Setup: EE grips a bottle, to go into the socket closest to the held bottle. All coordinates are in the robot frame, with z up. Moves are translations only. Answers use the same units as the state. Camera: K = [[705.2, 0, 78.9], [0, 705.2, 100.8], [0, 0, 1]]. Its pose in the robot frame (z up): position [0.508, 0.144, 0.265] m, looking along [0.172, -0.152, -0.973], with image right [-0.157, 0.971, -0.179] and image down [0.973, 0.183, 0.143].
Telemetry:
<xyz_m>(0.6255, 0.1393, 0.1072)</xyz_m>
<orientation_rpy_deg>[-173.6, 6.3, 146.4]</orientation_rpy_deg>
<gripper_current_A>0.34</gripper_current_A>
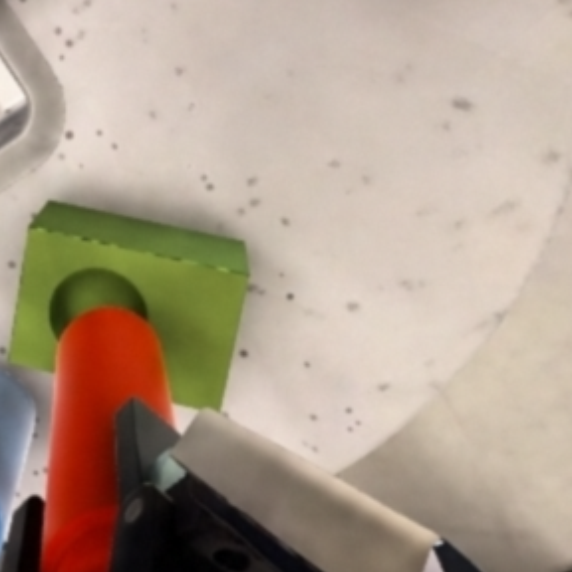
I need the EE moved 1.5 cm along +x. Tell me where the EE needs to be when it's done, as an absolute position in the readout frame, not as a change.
(0.6405, 0.1393, 0.1072)
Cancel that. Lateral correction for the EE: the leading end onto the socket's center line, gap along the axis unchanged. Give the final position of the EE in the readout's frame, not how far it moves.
(0.6216, 0.1323, 0.1072)
